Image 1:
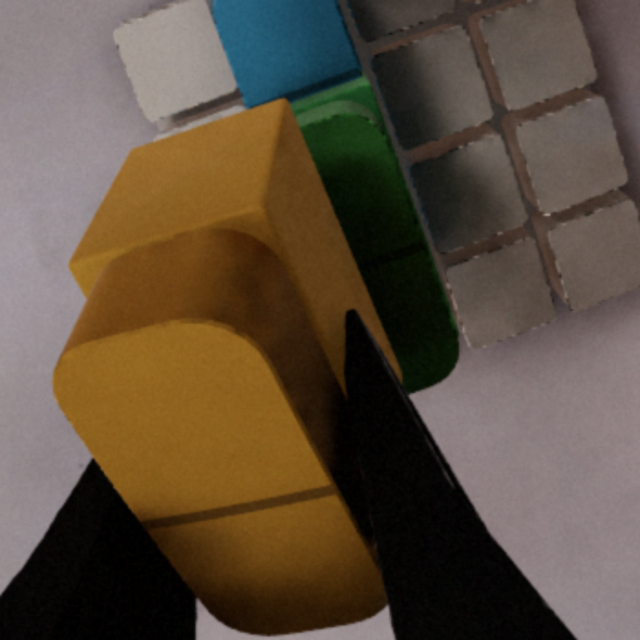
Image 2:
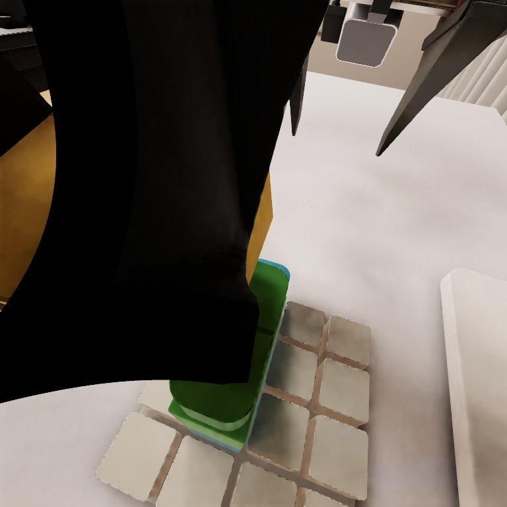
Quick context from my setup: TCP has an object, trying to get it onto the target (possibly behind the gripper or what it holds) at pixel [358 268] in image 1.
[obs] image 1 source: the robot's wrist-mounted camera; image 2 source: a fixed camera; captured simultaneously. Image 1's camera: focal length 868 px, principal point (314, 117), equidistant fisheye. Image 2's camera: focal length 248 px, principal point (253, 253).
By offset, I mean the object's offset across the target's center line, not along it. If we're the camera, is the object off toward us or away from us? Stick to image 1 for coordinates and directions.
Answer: toward us

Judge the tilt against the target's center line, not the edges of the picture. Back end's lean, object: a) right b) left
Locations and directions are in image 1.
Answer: b

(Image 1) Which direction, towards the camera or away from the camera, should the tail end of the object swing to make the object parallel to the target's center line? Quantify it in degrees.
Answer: 14.7° towards

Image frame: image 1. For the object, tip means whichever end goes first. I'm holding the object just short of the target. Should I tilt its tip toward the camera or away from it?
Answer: Away from the camera.

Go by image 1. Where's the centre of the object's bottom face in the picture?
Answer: (273, 271)

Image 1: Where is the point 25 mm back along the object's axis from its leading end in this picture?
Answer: (258, 356)

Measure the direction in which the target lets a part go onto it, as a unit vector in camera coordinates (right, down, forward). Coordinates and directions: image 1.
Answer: [0.01, -0.14, 0.99]

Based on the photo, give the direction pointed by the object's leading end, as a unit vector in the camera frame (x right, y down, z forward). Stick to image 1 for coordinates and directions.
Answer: [0.05, -0.38, 0.92]

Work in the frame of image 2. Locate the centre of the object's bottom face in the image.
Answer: (210, 274)

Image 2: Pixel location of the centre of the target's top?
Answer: (237, 321)

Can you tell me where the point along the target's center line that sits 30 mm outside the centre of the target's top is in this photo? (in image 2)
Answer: (240, 271)

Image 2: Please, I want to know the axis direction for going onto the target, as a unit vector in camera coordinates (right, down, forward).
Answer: [-0.07, 0.65, 0.75]

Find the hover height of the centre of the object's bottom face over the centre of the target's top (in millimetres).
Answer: 10.8

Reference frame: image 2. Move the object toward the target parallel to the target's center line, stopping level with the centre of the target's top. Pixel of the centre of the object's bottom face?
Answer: (212, 291)

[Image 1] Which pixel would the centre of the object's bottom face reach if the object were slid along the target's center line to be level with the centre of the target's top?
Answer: (276, 253)
